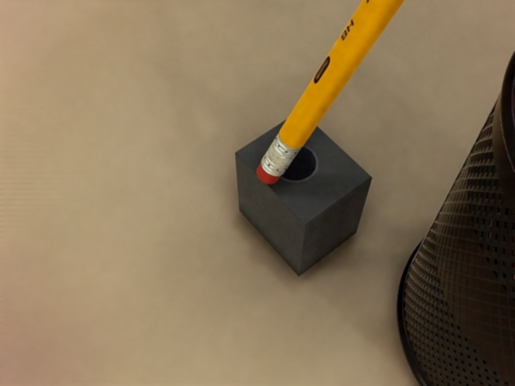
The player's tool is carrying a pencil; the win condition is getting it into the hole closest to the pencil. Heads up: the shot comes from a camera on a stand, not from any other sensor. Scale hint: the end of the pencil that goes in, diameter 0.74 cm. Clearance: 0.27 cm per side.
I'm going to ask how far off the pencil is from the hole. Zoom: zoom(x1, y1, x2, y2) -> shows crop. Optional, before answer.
zoom(160, 60, 350, 250)
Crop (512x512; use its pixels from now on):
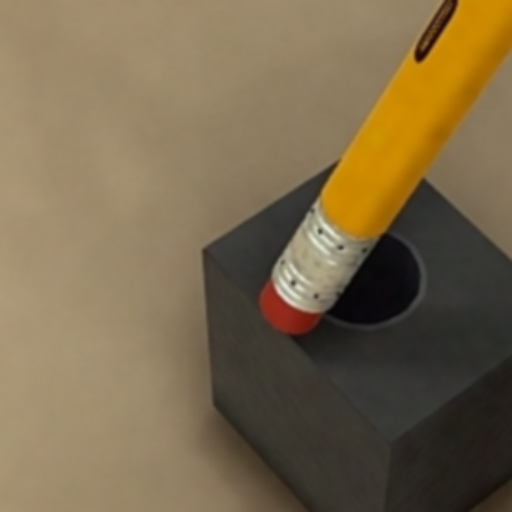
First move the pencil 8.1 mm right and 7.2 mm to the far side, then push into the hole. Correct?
No. Swing the pencil's top 22.8° left and 8.9° to the near side, pivoting on its bottom. Then make that move, and push it straight in.
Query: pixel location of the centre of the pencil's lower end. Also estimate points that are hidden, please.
x=286, y=311
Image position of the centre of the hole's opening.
x=362, y=275
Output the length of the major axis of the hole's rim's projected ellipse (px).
117 px
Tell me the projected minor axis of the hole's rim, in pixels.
96 px
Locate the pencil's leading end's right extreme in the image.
x=315, y=320
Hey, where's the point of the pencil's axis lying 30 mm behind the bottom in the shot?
x=415, y=117
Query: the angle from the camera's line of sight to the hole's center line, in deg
34.3°
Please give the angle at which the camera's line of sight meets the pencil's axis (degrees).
45.8°
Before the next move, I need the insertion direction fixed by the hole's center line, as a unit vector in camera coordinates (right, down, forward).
[0.01, 0.52, 0.86]
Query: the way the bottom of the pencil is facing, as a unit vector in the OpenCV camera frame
[-0.39, 0.58, 0.72]
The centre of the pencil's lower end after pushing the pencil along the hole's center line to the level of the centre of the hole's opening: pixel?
x=286, y=327
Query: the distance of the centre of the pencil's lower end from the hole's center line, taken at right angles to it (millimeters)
10.8 mm
